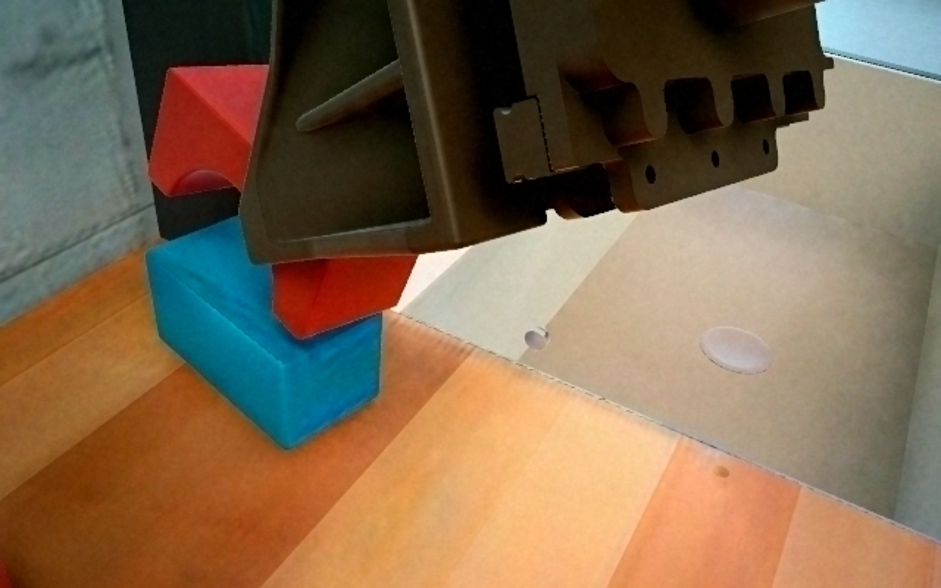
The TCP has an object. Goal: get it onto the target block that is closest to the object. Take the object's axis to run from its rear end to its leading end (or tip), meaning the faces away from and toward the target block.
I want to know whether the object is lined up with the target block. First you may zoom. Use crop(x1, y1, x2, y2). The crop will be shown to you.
crop(40, 40, 530, 530)
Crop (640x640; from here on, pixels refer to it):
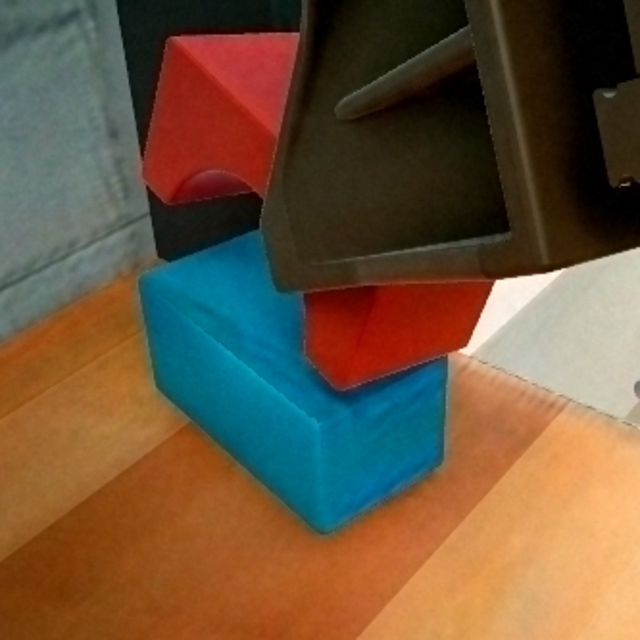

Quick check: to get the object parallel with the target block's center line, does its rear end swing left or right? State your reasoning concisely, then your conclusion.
Leading end at [302, 263]
10 mm back along its center line: [317, 219]
If it were straight, that would be at [299, 215]
The difference has a component of 17.0 px right
At about 5.88 px/mm, that's 17.0 / 5.88 = 2.9 mm
Its rear end leans asin(2.9 / 10) = 17° that way, so its leading end points left
Final answer: left

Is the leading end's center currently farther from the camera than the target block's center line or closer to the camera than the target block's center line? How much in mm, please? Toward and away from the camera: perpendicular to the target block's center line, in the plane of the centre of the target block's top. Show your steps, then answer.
Leading end at [302, 263], target block at [288, 309]
Gap along the axis ≈ 9.7 mm
Pushed straight on, it lands at [305, 306]
Its miss has a component of 1.8 px farther from the camera
Scale that way ≈ 3.13 px/mm
Offset = 1.8 / 3.13 = 0.6 mm
Final answer: farther, 0.6 mm

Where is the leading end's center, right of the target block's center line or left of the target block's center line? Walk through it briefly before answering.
Leading end at [302, 263], target block at [288, 309]
Gap along the axis ≈ 9.7 mm
Pushed straight on, it lands at [305, 306]
Its miss has a component of 17.3 px right
Scale that way ≈ 5.58 px/mm
Offset = 17.3 / 5.58 = 3.1 mm
Final answer: right

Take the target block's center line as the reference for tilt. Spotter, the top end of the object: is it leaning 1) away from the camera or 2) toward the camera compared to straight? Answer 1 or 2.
2

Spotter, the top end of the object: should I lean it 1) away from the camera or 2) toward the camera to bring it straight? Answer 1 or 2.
1

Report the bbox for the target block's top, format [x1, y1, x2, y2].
[132, 221, 452, 421]

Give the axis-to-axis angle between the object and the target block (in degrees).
17 degrees

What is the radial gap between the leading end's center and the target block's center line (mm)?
3.2 mm
